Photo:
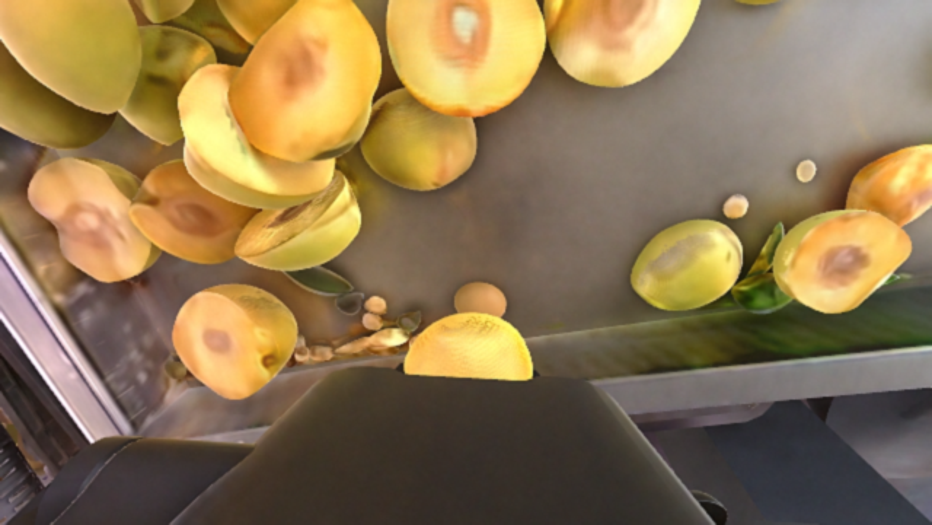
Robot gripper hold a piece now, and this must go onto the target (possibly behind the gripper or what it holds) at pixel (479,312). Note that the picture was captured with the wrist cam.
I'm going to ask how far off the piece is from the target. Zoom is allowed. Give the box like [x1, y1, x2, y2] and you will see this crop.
[330, 240, 590, 500]
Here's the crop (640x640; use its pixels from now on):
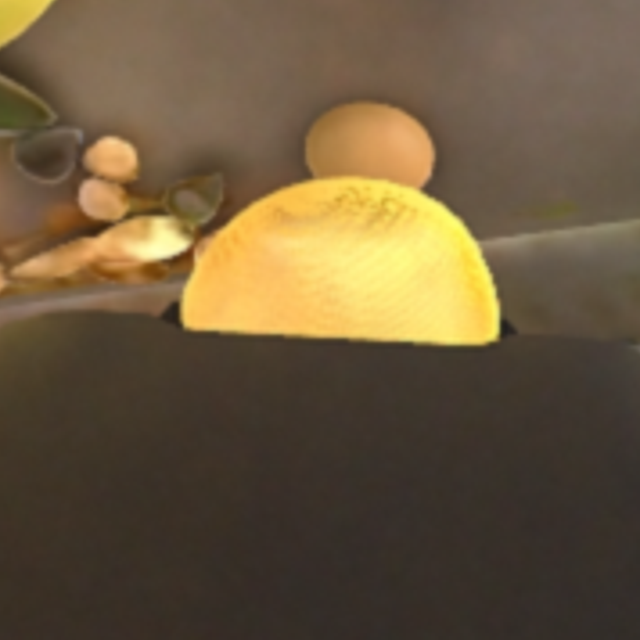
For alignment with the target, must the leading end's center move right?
Yes
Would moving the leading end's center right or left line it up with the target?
Right
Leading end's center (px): (345, 336)
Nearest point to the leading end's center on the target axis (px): (359, 373)
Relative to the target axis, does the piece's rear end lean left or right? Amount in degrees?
1 degree right
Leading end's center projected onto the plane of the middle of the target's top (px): (358, 147)
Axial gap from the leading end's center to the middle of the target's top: 70.4 mm
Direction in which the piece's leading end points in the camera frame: [0.04, -0.30, 0.95]
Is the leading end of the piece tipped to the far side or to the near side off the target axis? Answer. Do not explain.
Far side
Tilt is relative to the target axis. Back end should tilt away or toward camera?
away
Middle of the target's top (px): (368, 176)
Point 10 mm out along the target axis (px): (367, 196)
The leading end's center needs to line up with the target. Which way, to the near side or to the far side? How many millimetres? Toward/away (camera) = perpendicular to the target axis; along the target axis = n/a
7.8 mm to the far side
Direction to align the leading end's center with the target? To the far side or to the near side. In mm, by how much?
7.8 mm to the far side
